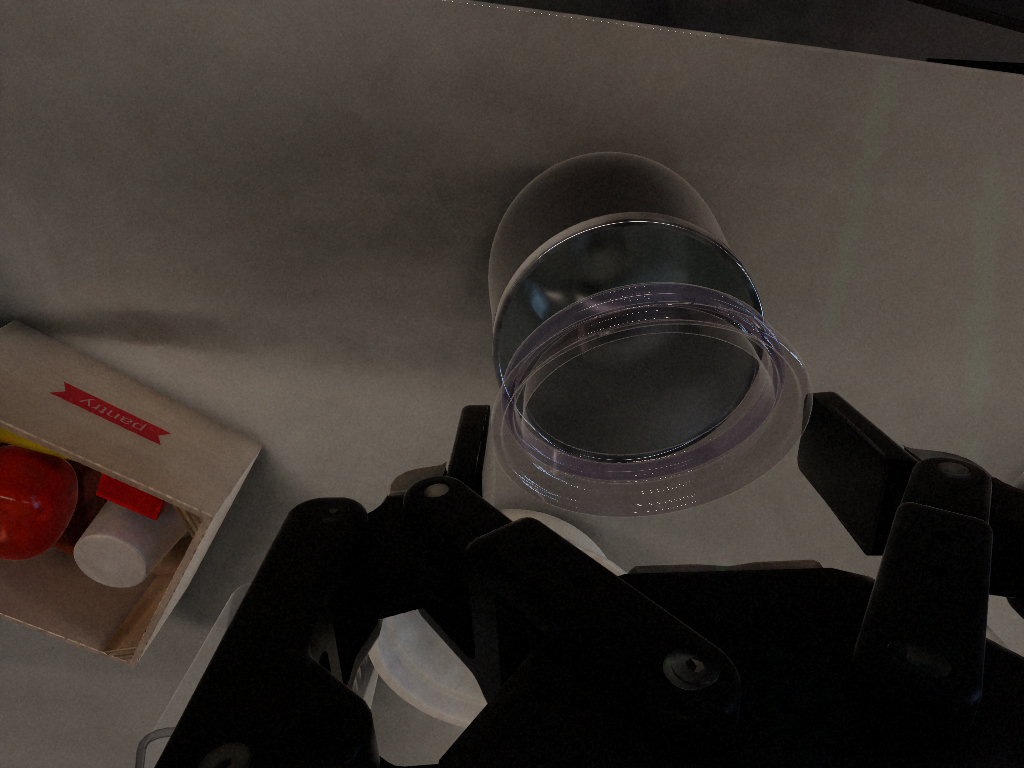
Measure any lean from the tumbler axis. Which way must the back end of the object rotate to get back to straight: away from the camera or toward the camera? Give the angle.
Toward the camera, 18°
